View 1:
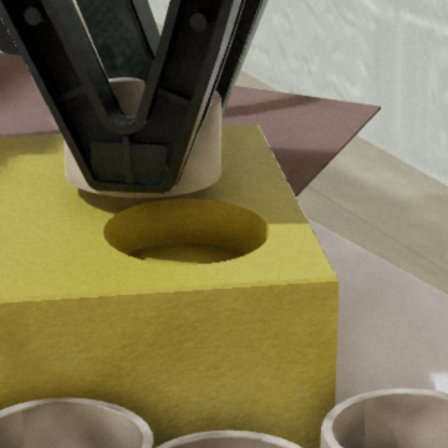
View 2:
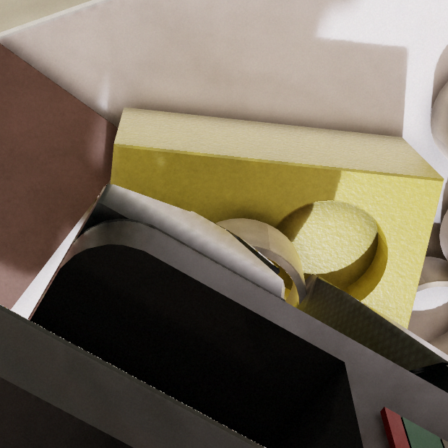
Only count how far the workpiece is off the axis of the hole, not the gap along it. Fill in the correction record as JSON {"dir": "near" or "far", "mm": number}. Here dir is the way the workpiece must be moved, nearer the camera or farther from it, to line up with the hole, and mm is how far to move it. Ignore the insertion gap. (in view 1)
{"dir": "near", "mm": 17}
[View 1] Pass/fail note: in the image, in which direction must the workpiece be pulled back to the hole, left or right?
Right
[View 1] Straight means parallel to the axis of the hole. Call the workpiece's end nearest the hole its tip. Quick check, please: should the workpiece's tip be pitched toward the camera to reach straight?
No
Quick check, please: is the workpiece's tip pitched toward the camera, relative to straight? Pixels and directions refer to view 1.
Yes
